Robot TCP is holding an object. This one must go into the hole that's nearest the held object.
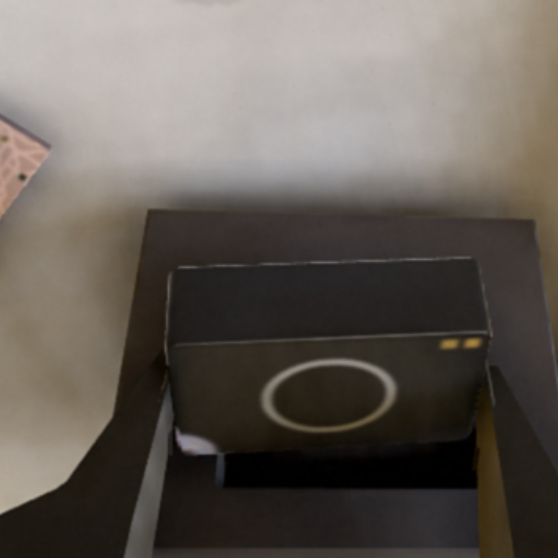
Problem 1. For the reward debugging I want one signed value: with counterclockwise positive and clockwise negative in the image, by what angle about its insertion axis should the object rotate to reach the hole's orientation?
-4°
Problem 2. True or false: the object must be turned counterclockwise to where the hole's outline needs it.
False
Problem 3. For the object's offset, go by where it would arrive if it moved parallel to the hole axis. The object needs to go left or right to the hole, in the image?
Right
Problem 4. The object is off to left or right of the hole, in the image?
Left
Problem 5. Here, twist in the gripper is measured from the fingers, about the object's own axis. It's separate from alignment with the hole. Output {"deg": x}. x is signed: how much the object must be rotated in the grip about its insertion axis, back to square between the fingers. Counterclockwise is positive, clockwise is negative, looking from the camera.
{"deg": -6}
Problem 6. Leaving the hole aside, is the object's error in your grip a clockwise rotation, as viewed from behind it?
No
